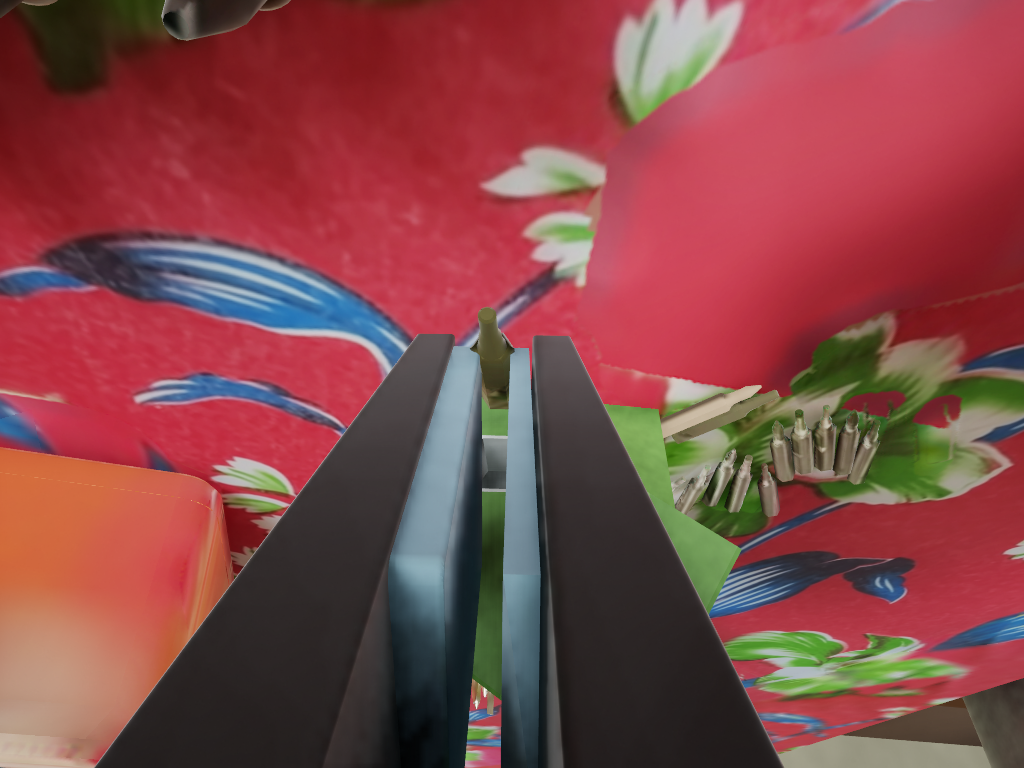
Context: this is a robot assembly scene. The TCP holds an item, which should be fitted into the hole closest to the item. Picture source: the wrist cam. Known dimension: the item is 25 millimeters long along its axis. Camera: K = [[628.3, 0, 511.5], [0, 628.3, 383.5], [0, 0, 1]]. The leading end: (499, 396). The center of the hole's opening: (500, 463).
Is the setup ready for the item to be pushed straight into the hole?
No. Swing the item's tail end 8° away from the camera, pivoting on its leading end. Move the item 3.7 mm toward the camera. Then guide it straight in.

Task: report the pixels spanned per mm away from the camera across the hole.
6.3

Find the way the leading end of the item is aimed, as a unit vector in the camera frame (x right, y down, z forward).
[0.03, 0.33, 0.94]

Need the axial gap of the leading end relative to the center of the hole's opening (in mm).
14.9 mm

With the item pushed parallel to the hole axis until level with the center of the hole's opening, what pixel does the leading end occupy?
(503, 439)

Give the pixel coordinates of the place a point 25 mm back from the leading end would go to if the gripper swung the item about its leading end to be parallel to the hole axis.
(489, 282)

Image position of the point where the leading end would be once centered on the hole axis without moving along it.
(495, 423)

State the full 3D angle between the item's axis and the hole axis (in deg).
8°
